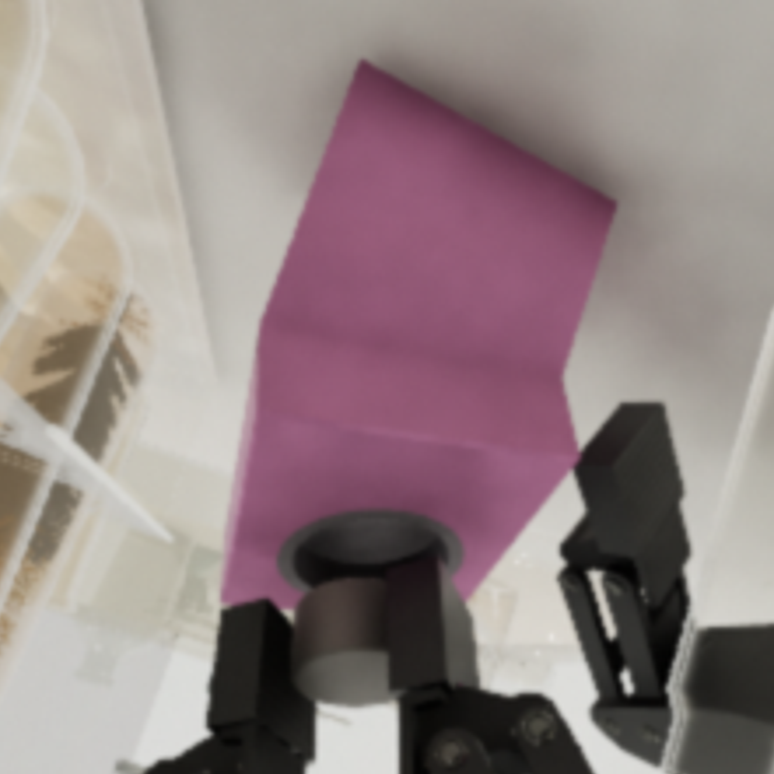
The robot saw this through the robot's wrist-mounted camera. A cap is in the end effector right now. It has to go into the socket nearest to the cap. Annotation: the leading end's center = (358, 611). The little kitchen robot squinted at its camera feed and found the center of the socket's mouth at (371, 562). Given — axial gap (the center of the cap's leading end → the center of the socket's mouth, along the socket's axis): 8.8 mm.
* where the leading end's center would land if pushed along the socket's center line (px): (356, 563)
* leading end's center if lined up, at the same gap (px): (373, 610)

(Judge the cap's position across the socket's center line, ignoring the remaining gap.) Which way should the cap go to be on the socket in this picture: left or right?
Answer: right

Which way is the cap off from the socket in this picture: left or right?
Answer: left

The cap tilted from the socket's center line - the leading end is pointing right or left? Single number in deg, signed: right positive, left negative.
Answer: 1

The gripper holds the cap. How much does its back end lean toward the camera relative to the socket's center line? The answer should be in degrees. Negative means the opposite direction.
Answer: 5

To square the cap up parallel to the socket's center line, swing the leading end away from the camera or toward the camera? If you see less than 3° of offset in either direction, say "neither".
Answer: toward

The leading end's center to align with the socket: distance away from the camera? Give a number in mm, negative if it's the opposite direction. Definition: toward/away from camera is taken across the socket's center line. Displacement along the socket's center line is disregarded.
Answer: 0
